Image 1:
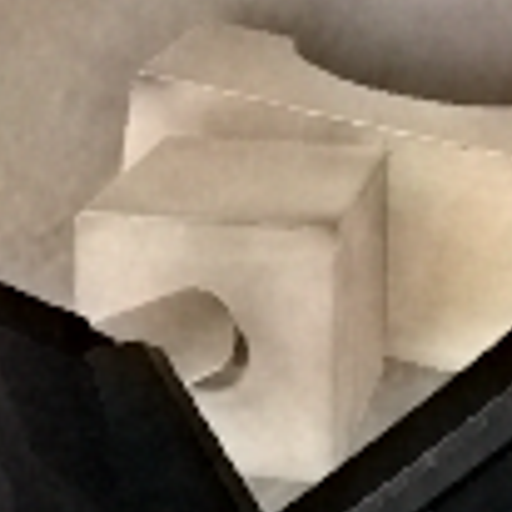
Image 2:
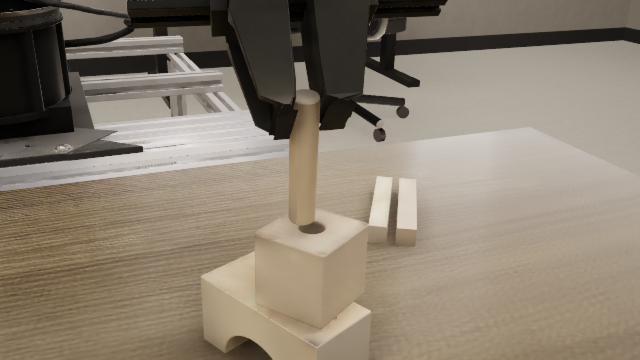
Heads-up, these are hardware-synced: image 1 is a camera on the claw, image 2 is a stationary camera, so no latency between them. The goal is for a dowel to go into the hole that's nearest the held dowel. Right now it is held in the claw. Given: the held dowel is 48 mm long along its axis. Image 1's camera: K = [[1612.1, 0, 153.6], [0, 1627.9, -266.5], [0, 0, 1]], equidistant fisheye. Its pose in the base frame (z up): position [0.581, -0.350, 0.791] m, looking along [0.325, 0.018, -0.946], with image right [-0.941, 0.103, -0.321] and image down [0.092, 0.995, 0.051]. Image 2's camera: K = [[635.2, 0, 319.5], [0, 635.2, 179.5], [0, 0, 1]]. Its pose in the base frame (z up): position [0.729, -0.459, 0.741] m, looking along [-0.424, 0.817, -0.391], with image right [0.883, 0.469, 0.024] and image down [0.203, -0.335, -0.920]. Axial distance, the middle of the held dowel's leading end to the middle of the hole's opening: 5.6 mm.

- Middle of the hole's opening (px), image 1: (204, 351)
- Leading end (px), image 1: (196, 330)
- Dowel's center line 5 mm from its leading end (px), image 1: (175, 340)
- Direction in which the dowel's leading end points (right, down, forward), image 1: [0.45, 0.14, 0.88]
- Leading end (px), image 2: (301, 217)
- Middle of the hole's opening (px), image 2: (311, 227)
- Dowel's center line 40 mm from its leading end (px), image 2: (304, 117)
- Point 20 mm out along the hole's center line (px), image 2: (312, 175)
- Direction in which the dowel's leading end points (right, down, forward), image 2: [-0.04, 0.80, 0.59]
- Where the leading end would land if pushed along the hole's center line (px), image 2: (301, 231)
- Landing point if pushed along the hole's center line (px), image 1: (212, 310)

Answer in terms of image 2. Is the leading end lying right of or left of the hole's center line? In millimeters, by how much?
Left, 4 mm

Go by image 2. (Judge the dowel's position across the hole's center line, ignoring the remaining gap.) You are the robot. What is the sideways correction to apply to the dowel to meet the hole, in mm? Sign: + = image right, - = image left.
+4 mm

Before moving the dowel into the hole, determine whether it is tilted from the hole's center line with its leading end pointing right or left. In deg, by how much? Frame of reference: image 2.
Left, 1 degree

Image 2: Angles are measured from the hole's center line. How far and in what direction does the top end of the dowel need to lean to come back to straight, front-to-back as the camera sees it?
13° away from the camera

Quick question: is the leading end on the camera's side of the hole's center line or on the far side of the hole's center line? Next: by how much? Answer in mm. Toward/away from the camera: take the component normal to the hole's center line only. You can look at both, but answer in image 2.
Camera's side, 4 mm

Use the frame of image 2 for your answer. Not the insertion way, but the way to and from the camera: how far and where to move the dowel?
4 mm farther from the camera

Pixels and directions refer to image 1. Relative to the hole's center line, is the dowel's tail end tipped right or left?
Left
